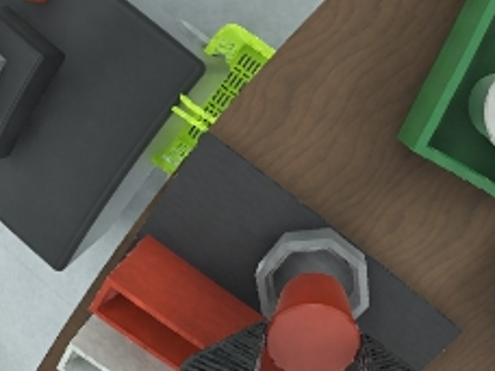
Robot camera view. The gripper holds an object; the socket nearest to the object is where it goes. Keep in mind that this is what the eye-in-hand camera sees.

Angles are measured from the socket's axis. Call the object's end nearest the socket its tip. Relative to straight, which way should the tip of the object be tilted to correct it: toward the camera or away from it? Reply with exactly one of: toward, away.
away

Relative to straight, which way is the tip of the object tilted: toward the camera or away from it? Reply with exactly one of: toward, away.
toward
